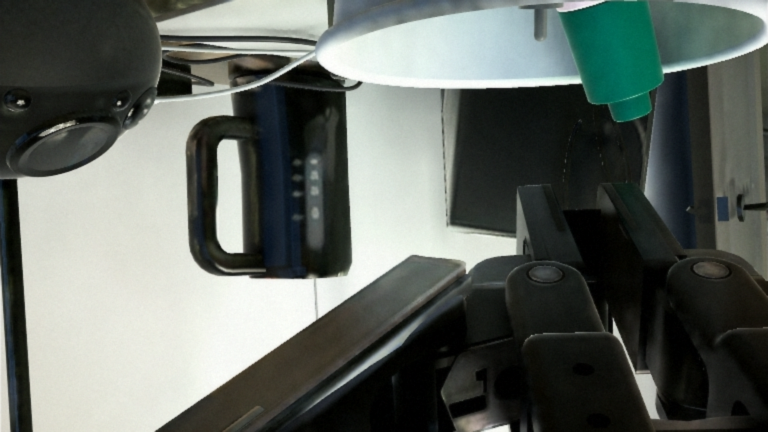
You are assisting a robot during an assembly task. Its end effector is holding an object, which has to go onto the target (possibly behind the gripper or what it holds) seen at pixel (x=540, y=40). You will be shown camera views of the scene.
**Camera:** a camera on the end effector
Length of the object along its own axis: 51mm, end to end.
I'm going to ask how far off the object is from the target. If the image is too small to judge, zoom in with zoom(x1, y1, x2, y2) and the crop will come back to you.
zoom(410, 0, 730, 320)
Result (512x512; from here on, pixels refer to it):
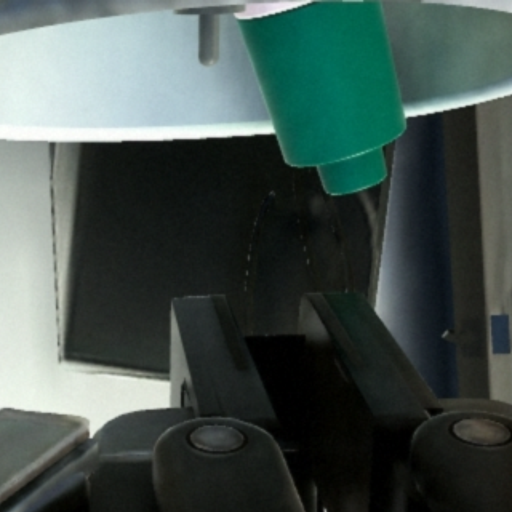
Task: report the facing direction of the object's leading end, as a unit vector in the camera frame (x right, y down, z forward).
[-0.03, -1.00, 0.04]
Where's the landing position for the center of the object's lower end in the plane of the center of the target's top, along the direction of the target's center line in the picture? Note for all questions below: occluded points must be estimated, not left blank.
(248, 62)
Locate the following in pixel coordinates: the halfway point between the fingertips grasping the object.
(261, 362)
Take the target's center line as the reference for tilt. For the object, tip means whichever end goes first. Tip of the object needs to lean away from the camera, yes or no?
No
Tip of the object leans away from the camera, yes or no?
Yes
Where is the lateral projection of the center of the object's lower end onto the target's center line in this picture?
(222, 339)
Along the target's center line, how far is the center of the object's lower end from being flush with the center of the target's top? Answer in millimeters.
34.9 mm
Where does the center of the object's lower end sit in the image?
(261, 337)
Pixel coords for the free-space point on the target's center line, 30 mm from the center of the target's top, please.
(220, 300)
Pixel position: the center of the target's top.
(209, 65)
